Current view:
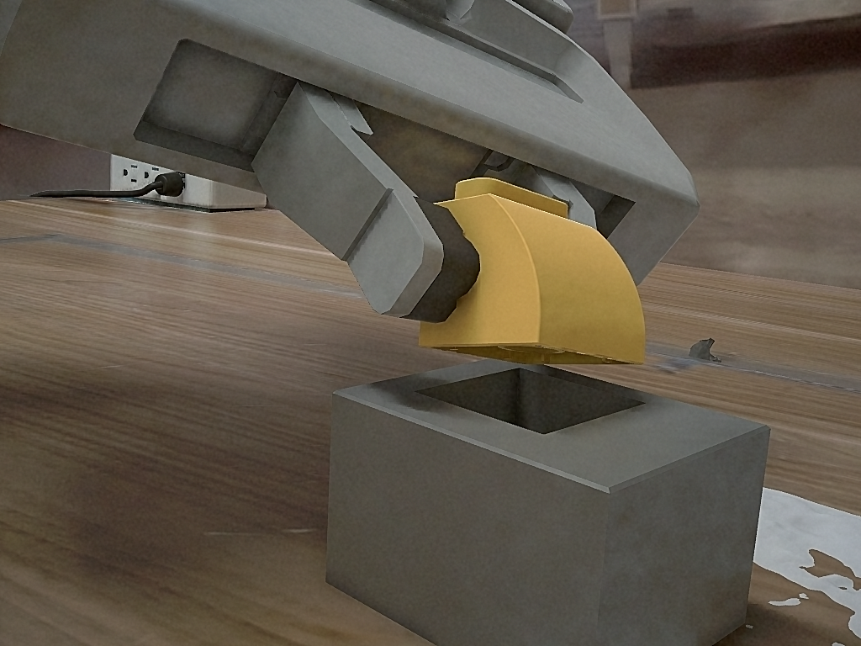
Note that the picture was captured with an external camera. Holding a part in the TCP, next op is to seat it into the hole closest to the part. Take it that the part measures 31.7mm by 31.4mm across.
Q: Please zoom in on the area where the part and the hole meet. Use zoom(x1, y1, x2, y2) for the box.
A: zoom(320, 70, 720, 470)
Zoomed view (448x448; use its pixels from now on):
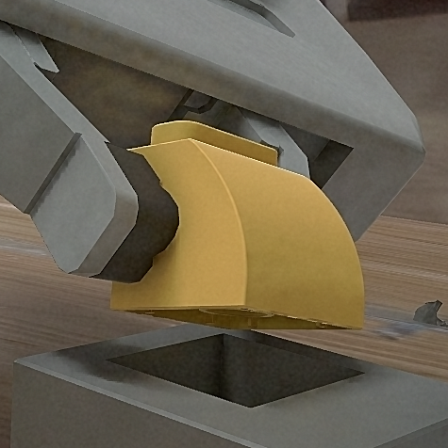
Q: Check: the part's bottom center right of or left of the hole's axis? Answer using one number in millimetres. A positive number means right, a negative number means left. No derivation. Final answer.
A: -0.6
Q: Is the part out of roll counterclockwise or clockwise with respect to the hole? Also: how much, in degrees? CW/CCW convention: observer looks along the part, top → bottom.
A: 4° clockwise
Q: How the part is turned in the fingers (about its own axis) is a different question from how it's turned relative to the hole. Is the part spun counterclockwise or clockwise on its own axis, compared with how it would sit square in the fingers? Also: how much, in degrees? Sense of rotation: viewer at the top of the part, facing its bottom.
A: 1° counterclockwise
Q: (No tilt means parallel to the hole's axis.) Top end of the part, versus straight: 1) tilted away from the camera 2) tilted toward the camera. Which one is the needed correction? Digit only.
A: 2
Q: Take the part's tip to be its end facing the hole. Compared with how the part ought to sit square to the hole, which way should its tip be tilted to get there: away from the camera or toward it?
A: Away from the camera
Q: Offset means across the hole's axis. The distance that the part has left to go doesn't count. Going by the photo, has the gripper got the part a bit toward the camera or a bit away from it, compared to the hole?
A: A bit toward the camera, 1.6 mm.
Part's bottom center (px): [235, 319]
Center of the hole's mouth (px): [235, 366]
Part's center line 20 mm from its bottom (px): [244, 207]
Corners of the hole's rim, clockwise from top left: [104, 359], [223, 333], [366, 372], [250, 408]
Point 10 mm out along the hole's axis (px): [239, 311]
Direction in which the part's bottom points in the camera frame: [-0.09, 0.99, -0.12]
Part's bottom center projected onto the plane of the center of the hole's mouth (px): [232, 368]
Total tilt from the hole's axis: 19°
